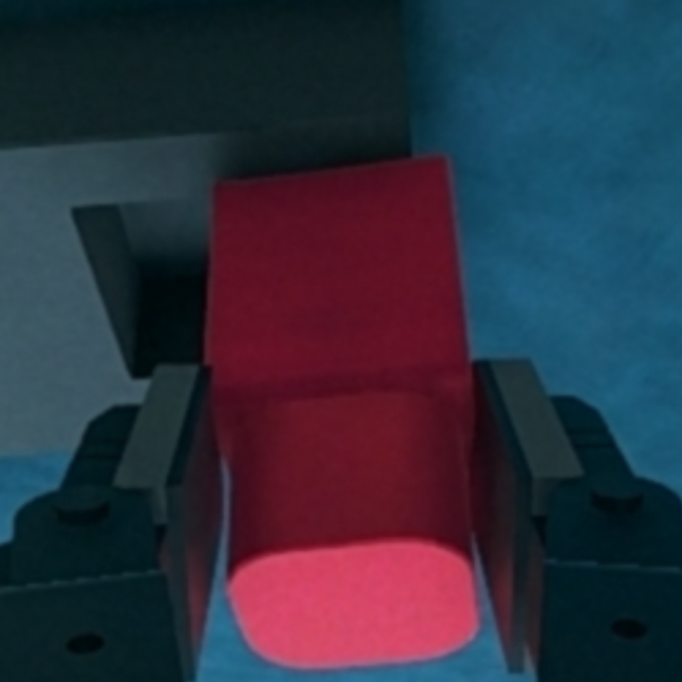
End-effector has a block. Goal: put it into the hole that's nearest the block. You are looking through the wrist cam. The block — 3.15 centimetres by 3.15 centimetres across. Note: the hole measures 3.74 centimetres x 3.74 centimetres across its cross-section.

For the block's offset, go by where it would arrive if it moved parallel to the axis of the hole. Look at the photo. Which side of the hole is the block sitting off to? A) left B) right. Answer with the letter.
B
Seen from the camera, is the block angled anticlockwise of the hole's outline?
Yes
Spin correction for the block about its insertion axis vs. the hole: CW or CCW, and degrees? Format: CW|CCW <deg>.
CW 2
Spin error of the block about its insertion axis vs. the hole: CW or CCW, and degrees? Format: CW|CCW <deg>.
CCW 2
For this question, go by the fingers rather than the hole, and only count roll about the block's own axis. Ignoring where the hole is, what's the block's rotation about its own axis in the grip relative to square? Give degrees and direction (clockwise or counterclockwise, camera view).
7° counterclockwise
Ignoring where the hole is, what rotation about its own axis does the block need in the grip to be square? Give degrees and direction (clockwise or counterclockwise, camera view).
7° clockwise
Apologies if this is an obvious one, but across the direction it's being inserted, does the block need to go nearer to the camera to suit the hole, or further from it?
further
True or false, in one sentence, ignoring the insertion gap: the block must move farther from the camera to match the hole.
True, it must move farther from the camera.
